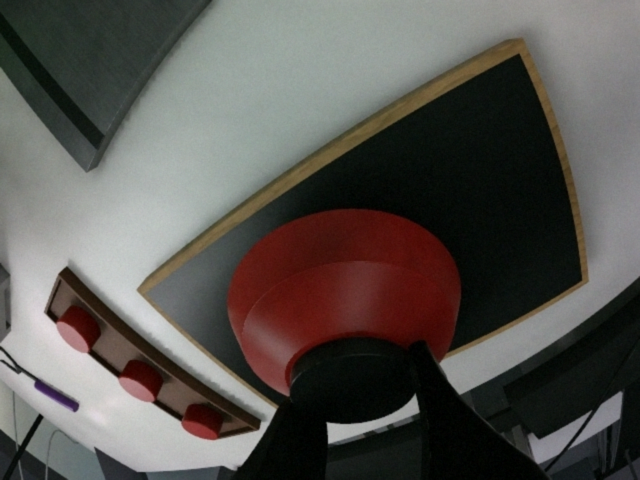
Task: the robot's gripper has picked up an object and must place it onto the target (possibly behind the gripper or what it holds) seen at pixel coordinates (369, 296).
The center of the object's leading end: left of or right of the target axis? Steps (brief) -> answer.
Leading end at [346, 319], target at [369, 296]
Gap along the axis ≈ 17.2 mm
Pushed straight on, it lands at [347, 294]
Its miss has a component of 22.7 px left
Scale that way ≈ 2.06 px/mm
Offset = 22.7 / 2.06 = 11.0 mm
=> left

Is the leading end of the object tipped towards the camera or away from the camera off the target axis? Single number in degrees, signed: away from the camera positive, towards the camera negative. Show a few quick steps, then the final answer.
If it were straight, the object would be seen about 44° from end-on
It's seen about 44° from end-on
Its back end leans 44 - 44 = 0°
=> 0

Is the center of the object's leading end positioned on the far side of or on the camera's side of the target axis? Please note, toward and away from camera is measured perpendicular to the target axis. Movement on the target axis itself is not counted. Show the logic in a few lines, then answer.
Leading end at [346, 319], target at [369, 296]
Gap along the axis ≈ 17.2 mm
Pushed straight on, it lands at [347, 294]
Its miss has a component of 2.4 px towards the camera
Scale that way ≈ 1.58 px/mm
Offset = 2.4 / 1.58 = 1.5 mm
=> camera's side

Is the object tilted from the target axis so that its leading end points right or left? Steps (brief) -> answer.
Leading end at [346, 319]
30 mm back along its center line: [352, 373]
If it were straight, that would be at [345, 373]
The difference has a component of 7.1 px right
At about 2.68 px/mm, that's 7.1 / 2.68 = 2.6 mm
Its back end leans asin(2.6 / 30) = 5° that way, so its leading end points left
=> left
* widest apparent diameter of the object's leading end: 234 px
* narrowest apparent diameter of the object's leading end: 176 px
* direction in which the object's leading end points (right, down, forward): [-0.01, -0.49, 0.87]
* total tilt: 5°
